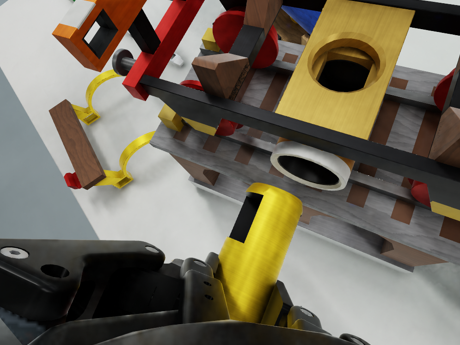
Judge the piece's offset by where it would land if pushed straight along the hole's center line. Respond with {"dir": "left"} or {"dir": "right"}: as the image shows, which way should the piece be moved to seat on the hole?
{"dir": "right"}
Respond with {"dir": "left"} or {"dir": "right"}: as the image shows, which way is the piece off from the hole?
{"dir": "left"}
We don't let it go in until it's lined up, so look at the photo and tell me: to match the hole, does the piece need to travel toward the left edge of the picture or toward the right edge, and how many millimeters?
Toward the right edge, 9.9 mm
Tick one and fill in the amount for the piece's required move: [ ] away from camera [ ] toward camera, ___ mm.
Toward camera, 6.1 mm
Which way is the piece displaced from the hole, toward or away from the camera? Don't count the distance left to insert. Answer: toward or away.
away
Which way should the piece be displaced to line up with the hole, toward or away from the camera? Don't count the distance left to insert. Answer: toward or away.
toward
